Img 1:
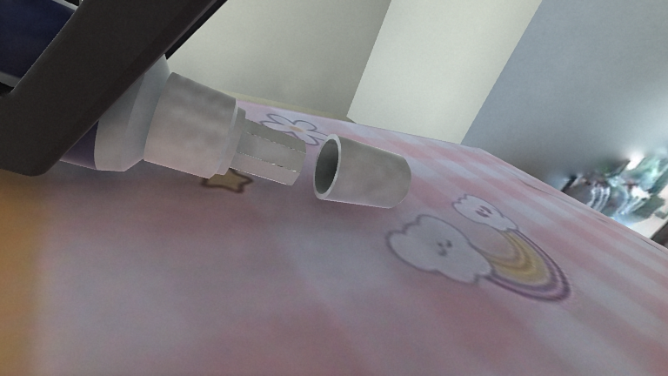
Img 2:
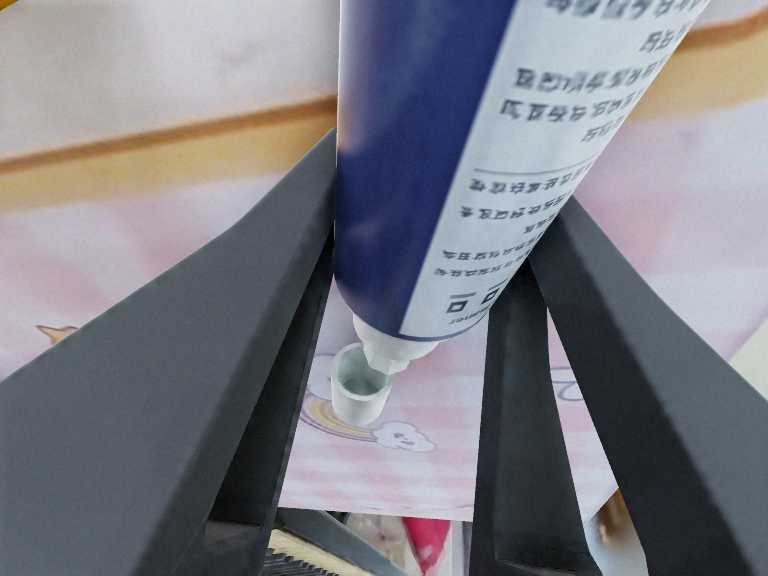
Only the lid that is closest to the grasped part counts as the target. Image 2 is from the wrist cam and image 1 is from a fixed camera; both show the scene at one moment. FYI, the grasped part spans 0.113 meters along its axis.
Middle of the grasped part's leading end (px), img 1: [295, 163]
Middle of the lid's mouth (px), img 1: [325, 166]
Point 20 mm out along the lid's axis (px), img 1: [252, 149]
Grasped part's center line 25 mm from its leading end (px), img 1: [205, 132]
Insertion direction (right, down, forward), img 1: [0.90, 0.18, 0.40]
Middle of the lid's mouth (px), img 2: [363, 370]
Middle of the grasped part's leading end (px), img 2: [388, 350]
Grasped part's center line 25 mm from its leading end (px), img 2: [402, 309]
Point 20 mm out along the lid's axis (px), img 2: [369, 333]
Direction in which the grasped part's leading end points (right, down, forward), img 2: [-0.12, 0.51, 0.85]
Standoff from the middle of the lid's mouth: 6.5 mm
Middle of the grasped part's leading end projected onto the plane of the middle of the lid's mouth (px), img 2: [385, 361]
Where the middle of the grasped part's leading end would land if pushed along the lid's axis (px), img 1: [316, 168]

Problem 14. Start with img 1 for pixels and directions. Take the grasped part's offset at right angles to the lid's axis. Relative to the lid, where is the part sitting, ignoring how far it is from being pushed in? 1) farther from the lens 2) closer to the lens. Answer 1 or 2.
1

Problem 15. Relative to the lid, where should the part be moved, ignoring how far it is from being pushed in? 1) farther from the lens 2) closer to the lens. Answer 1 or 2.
2

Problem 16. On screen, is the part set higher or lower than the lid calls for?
lower

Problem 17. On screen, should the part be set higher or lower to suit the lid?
higher

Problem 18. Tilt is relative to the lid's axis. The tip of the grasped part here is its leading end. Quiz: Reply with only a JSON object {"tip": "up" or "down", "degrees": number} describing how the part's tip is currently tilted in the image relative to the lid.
{"tip": "down", "degrees": 6}

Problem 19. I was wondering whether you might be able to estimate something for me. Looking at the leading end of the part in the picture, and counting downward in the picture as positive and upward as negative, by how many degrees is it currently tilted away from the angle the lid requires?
+6°

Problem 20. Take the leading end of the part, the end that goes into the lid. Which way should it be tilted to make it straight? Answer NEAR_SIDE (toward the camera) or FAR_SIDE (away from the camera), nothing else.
NEAR_SIDE

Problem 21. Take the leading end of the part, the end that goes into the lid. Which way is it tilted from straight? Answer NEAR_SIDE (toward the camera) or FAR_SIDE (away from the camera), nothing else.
FAR_SIDE

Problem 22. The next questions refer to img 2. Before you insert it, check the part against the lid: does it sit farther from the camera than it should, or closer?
Farther

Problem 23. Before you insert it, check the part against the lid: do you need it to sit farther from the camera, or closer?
Closer
